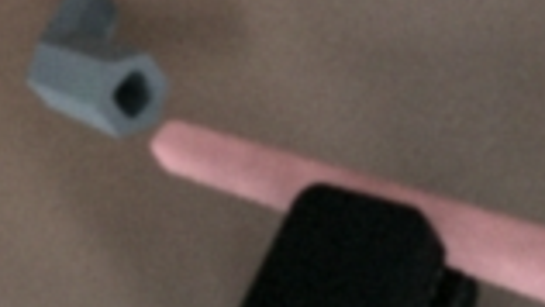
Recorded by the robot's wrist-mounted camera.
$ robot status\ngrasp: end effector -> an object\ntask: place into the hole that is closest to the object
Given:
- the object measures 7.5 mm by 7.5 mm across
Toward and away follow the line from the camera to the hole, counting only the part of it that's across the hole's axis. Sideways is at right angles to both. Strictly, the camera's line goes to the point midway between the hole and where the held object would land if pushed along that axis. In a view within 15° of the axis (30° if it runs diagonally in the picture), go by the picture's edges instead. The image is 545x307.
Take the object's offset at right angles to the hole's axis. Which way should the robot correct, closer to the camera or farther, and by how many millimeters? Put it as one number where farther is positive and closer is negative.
+2.0 mm
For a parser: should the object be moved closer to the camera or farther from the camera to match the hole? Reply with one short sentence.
It should be moved farther from the camera.
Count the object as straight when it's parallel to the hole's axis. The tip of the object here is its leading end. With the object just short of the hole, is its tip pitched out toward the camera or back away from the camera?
Out toward the camera
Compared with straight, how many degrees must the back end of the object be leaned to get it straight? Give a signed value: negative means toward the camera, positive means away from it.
-5°
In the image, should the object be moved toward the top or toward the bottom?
Top
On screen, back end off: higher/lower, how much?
Higher, 3°
